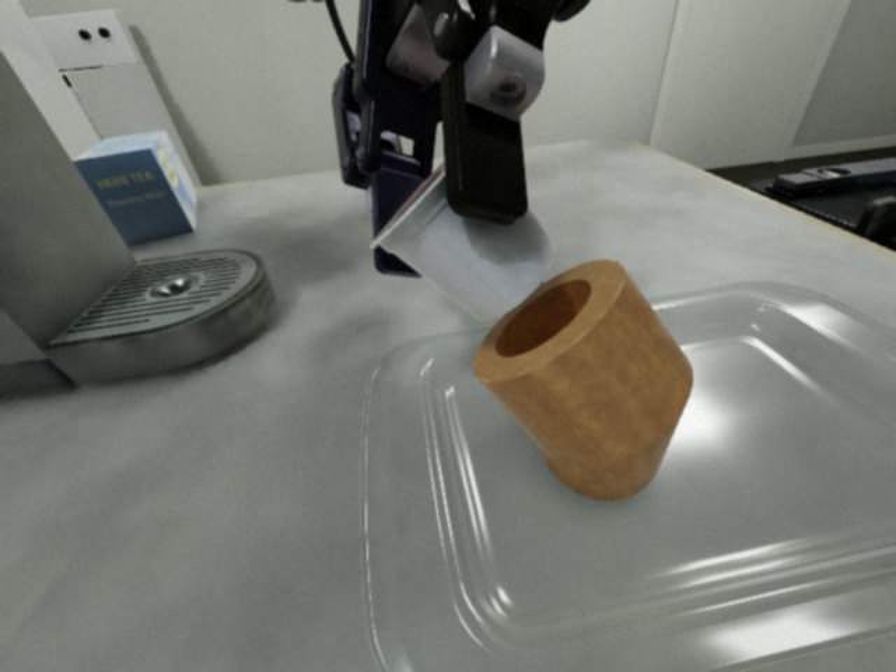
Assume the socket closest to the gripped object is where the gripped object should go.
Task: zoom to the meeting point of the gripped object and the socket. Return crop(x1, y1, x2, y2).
crop(320, 60, 660, 400)
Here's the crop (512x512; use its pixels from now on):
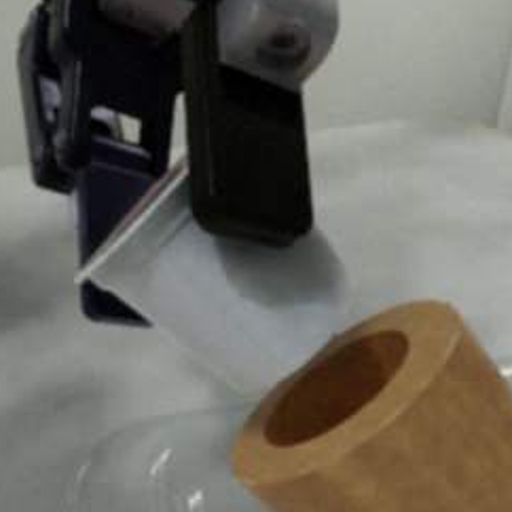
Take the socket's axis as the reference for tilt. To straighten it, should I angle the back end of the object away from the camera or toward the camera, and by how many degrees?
Away from the camera, 6 degrees
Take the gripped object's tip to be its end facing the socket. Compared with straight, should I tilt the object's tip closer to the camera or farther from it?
Closer to the camera.
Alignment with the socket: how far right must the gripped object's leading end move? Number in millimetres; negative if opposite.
-1
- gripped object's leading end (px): [292, 334]
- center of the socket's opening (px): [332, 386]
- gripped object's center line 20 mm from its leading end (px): [233, 272]
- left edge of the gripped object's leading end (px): [234, 386]
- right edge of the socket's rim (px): [403, 332]
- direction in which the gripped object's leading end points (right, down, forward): [0.70, 0.63, 0.33]
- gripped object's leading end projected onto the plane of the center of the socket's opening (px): [335, 388]
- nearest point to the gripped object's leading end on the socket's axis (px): [289, 333]
